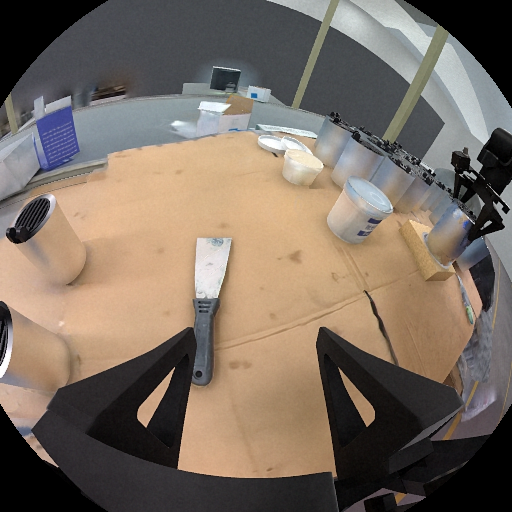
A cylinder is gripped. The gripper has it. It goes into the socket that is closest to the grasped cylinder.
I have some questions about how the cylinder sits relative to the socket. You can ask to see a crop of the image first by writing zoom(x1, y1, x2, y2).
zoom(402, 190, 512, 300)
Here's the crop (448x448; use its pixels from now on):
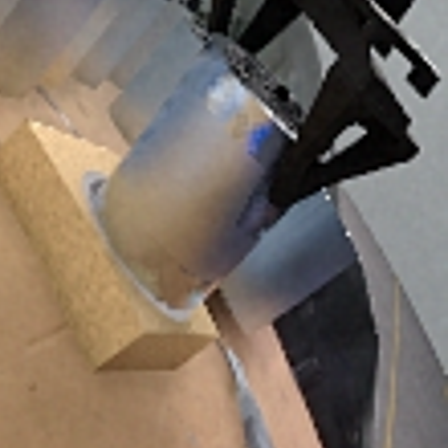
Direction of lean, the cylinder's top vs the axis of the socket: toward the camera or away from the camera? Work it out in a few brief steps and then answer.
If it were straight, the cylinder would be seen about 73° from end-on
It's seen about 66° from end-on
Its top leans 73 - 66 = 7° toward the camera, so its lower end points away from the camera
Final answer: toward
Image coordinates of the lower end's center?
[150, 245]
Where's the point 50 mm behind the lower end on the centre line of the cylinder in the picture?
[206, 180]
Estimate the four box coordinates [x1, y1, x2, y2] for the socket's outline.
[90, 180, 184, 309]
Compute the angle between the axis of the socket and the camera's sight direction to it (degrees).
72°
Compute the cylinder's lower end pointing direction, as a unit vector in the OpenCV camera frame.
[-0.09, 0.62, 0.78]
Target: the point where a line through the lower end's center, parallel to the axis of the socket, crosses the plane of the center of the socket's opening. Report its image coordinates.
[140, 253]
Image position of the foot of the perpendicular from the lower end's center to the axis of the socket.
[148, 234]
